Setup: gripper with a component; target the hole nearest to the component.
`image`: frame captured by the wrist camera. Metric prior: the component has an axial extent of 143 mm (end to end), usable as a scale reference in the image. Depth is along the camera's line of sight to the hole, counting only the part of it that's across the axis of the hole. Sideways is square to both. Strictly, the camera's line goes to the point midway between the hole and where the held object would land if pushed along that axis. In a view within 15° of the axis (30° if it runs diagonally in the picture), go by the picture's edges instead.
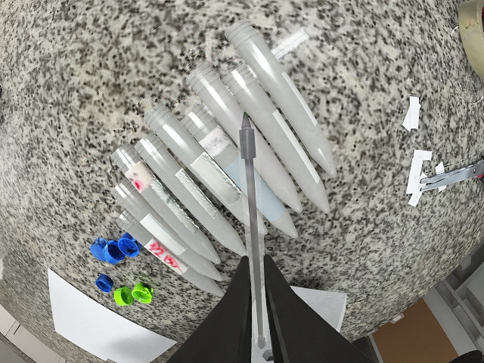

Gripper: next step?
Tilt the component's back end 12.5° left, pivoting on its leading end. Shift the component 0.17 cm right and 0.40 cm towards the camera. Then push it straight in.

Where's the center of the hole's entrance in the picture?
[269, 355]

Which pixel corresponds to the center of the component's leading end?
[261, 345]

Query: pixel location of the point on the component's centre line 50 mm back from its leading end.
[258, 298]

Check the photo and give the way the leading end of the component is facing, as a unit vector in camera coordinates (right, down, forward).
[0.08, 0.96, 0.27]

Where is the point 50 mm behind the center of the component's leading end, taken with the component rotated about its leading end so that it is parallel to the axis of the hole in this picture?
[240, 307]

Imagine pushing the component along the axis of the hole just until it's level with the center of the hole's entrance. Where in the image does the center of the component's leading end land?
[265, 352]
